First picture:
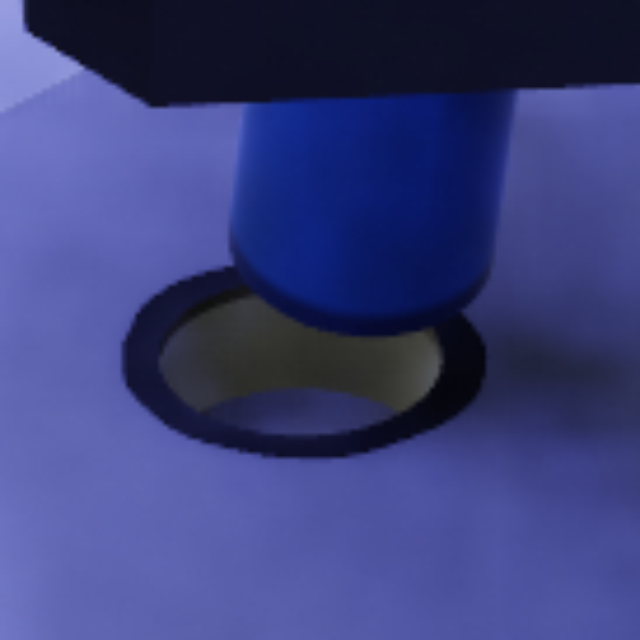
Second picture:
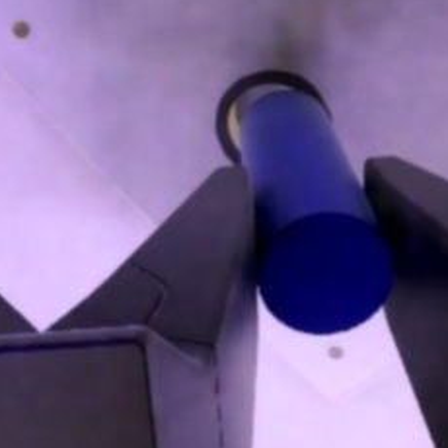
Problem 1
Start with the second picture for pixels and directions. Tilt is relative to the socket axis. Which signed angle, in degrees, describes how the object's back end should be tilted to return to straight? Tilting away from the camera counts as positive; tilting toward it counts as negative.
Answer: +7°

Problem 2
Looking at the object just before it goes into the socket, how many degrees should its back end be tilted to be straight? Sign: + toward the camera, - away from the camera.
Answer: -7°

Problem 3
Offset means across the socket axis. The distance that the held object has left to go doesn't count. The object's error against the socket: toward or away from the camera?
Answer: Toward

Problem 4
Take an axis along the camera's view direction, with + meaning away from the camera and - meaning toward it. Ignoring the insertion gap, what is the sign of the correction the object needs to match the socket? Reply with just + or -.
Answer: +

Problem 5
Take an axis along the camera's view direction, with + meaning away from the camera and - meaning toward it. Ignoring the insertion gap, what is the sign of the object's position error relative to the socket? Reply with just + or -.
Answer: -

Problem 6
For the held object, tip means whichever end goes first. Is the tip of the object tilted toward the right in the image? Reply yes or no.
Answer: no

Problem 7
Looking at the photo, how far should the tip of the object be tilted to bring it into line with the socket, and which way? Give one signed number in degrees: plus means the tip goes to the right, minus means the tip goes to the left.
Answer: 11°

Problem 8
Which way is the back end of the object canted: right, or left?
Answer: It's canted right.

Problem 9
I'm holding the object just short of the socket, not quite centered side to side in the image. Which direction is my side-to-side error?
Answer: Rightward.

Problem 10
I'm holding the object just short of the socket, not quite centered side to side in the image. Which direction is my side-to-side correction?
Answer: Leftward.

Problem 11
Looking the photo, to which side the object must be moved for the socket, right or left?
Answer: Left
